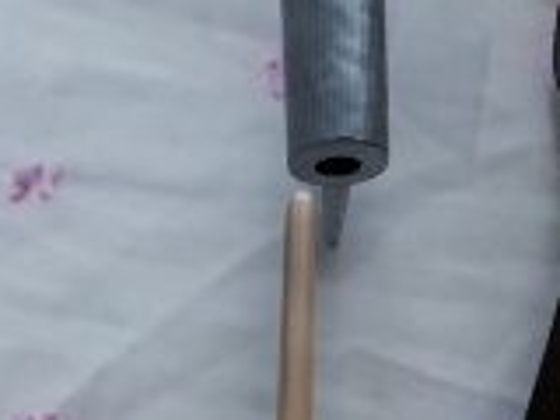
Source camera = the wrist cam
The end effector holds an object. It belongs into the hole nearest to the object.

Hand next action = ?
Tilt the object's back end 4 degrees right and 4 degrees towards the camera, pivoting on its leading end. Shift the object 5 mm right and 5 mm away from the camera. Then slide it straight in.
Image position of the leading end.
[300, 194]
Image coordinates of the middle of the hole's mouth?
[338, 166]
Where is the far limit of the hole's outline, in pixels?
[338, 176]
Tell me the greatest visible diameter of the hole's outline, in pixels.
48
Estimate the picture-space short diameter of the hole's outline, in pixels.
20
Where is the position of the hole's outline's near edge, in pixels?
[338, 156]
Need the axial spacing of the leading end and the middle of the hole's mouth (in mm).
5
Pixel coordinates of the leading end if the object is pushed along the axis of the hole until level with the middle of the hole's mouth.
[299, 151]
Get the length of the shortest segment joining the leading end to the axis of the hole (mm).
7
